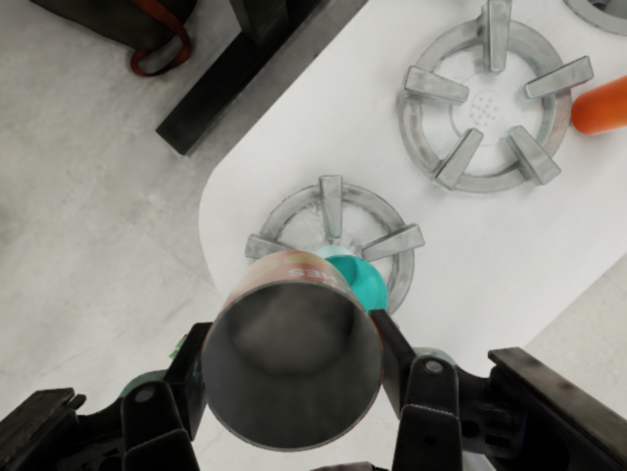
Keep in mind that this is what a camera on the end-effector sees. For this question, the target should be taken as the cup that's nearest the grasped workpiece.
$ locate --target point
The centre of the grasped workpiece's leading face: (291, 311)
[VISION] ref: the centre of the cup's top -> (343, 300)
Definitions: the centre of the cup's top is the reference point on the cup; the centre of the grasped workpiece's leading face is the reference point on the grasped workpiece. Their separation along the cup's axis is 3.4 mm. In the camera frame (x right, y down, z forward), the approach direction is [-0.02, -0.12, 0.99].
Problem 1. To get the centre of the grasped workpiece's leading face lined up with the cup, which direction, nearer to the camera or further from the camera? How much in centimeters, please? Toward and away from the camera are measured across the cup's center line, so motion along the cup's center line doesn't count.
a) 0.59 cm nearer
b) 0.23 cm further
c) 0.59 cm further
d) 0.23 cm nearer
d
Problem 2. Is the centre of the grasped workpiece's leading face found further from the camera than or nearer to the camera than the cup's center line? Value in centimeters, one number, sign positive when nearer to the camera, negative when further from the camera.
-0.23
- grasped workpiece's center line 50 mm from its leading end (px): (293, 361)
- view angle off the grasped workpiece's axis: 21.2 deg
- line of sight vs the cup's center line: 19.3 deg
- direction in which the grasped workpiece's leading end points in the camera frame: [-0.08, -0.14, 0.99]
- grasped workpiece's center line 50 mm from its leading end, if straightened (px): (285, 359)
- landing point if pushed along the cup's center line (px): (292, 308)
